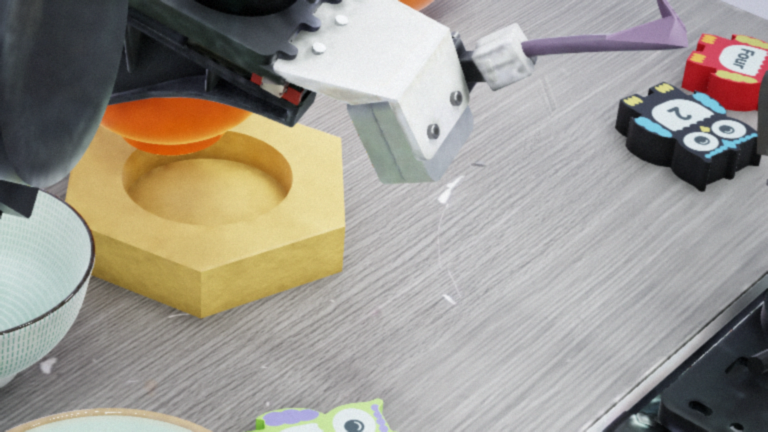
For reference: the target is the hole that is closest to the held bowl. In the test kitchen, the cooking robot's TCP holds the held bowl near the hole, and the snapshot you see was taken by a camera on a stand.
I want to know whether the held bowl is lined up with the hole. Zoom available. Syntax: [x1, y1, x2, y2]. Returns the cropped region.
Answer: [0, 0, 380, 380]
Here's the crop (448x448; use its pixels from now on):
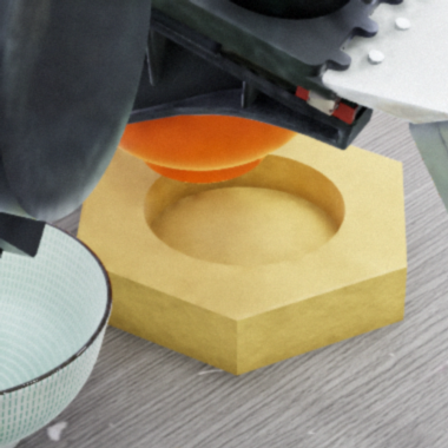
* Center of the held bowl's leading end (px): (203, 147)
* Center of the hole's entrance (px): (244, 206)
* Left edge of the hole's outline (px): (143, 206)
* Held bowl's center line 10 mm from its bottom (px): (202, 126)
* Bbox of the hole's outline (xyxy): [143, 152, 345, 265]
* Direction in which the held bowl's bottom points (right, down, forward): [-0.04, 0.79, 0.61]
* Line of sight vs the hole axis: 56°
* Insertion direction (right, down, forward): [-0.07, 0.81, 0.58]
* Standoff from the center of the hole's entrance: 21.2 mm
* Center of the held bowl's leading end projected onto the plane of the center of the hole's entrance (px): (203, 191)
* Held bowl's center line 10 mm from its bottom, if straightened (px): (203, 126)

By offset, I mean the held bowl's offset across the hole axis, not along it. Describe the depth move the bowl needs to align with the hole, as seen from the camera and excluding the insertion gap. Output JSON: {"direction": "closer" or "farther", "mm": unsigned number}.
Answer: {"direction": "closer", "mm": 10.6}

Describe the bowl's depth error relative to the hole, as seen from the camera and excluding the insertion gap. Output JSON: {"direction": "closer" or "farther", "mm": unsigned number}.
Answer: {"direction": "farther", "mm": 10.6}

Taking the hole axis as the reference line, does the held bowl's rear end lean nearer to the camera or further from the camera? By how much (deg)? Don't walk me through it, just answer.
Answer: Nearer, 2°

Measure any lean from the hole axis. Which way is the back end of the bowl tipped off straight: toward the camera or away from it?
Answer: The back end is tipped toward the camera.

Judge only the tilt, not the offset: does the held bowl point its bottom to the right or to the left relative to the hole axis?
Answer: Right

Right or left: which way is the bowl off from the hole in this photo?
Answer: It's off to the left.

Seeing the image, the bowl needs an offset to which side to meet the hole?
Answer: The right
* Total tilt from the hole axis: 2°
